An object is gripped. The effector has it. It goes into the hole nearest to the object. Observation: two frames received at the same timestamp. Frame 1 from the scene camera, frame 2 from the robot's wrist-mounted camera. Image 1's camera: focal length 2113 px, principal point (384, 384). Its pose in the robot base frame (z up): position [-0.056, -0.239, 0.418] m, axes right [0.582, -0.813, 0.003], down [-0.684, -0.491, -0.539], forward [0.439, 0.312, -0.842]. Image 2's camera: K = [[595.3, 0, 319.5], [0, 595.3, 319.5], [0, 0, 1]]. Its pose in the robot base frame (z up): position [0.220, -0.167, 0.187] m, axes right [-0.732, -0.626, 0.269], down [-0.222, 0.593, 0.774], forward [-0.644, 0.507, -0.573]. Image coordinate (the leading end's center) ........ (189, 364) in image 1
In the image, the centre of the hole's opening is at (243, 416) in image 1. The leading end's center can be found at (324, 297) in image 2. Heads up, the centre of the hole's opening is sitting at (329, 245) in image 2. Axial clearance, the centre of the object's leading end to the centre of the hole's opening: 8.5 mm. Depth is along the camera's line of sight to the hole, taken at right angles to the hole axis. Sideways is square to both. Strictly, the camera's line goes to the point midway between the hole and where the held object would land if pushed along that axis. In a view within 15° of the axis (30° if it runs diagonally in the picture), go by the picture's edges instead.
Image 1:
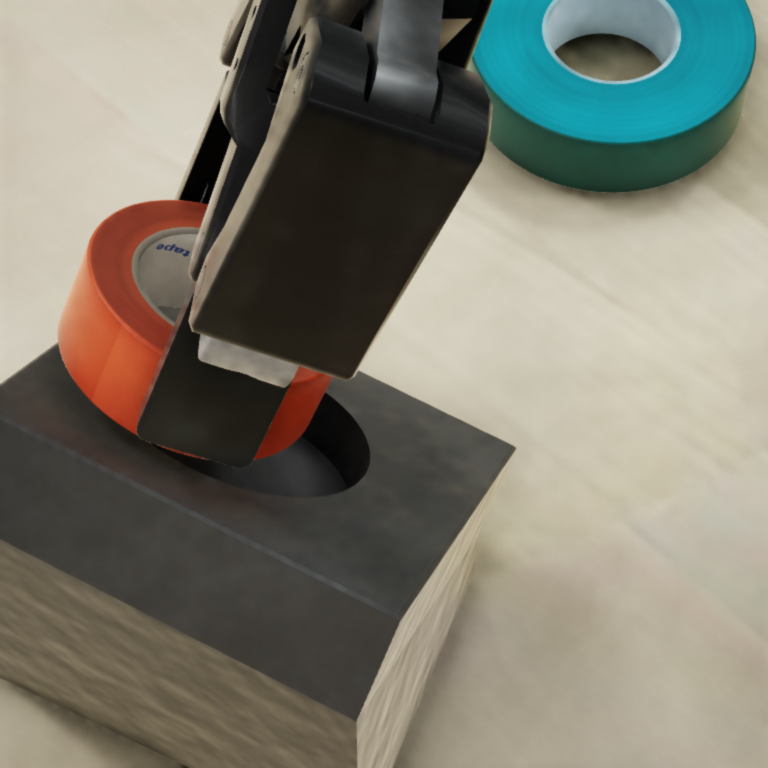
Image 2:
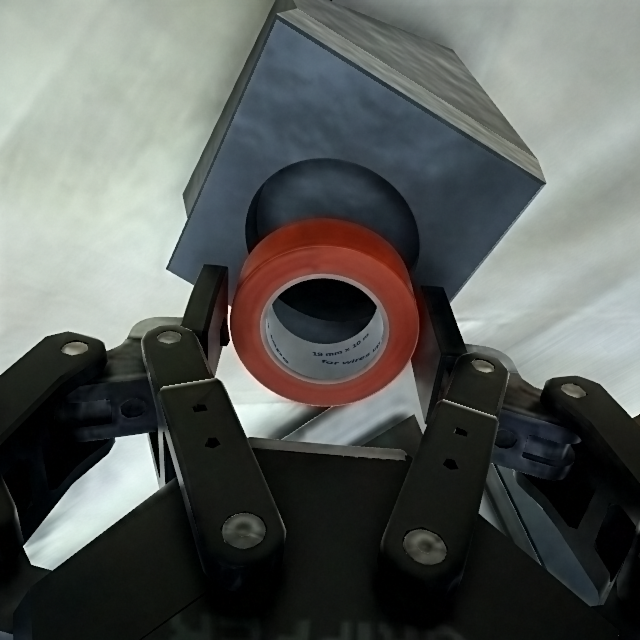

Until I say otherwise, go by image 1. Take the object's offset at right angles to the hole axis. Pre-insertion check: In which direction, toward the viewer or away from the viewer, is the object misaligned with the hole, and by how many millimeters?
Toward the viewer, 3.7 mm

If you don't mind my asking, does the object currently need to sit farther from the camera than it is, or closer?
farther

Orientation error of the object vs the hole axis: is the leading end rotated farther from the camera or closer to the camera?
Farther

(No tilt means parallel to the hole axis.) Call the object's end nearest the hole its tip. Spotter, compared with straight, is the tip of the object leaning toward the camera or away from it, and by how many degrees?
Away from the camera, 11°

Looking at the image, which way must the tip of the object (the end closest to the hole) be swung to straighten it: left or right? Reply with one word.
right

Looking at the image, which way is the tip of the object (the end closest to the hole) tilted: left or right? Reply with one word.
left
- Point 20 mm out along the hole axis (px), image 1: (275, 330)
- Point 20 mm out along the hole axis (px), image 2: (315, 273)
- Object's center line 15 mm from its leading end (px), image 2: (324, 322)
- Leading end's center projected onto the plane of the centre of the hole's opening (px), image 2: (329, 285)
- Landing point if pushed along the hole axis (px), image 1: (175, 401)

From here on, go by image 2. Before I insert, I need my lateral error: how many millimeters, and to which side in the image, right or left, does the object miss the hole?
5.2 mm, right

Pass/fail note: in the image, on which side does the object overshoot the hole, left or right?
Right
